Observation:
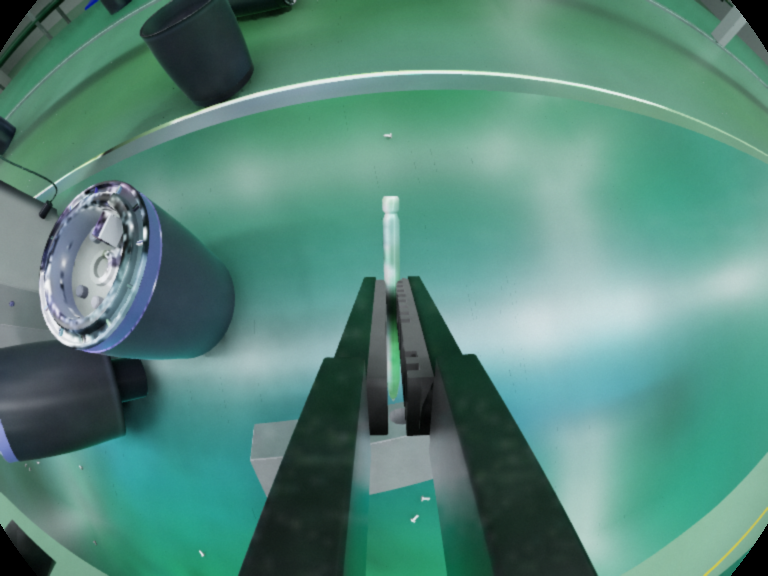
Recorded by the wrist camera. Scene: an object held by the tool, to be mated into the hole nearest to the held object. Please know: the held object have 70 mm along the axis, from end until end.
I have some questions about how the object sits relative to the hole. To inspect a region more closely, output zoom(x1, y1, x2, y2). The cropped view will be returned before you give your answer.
zoom(310, 330, 440, 460)
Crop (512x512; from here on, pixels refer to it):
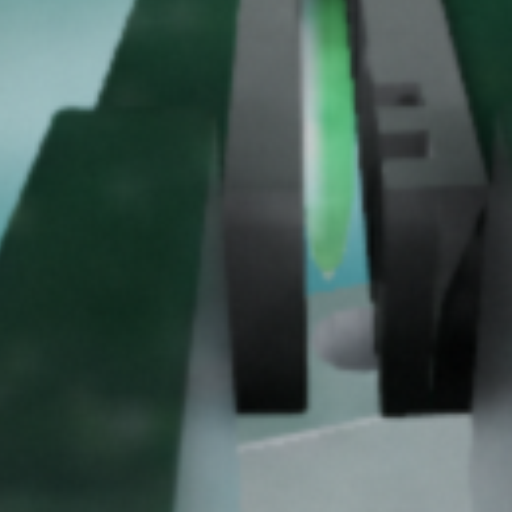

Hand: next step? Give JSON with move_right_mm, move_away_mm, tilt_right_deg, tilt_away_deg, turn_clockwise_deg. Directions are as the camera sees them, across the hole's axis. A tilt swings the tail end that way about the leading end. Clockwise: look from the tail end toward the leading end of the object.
{"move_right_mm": 3.0, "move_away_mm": -1.6, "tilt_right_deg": -1, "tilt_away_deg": 0, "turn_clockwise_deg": 0}

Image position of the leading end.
[328, 281]

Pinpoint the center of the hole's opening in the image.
[362, 338]

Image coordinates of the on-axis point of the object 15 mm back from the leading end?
[326, 143]

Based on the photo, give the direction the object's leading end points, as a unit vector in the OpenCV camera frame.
[0.02, 0.96, 0.29]

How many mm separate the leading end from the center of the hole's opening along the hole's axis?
5.7 mm

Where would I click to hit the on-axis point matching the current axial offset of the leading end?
[362, 291]

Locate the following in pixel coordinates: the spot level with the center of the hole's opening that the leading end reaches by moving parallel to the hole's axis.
[329, 328]

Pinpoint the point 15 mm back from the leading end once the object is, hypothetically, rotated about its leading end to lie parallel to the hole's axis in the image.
[323, 144]
